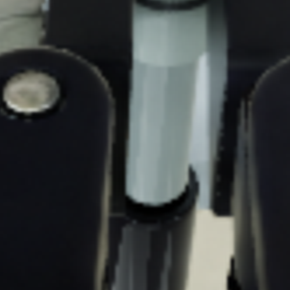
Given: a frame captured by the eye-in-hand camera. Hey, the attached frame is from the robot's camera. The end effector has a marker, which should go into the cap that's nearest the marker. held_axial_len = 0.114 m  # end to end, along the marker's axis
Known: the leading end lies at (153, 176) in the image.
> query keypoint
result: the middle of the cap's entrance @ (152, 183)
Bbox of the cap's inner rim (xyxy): [114, 154, 190, 215]
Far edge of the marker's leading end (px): (156, 149)
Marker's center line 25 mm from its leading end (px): (164, 38)
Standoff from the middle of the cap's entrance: 3.8 mm
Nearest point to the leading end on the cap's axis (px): (154, 164)
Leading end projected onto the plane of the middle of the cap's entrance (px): (151, 195)
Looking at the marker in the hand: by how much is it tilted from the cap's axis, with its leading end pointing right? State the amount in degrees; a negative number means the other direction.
1
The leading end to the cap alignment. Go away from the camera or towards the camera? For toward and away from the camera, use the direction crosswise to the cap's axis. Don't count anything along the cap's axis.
Away
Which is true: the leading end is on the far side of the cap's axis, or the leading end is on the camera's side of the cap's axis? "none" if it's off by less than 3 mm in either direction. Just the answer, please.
none
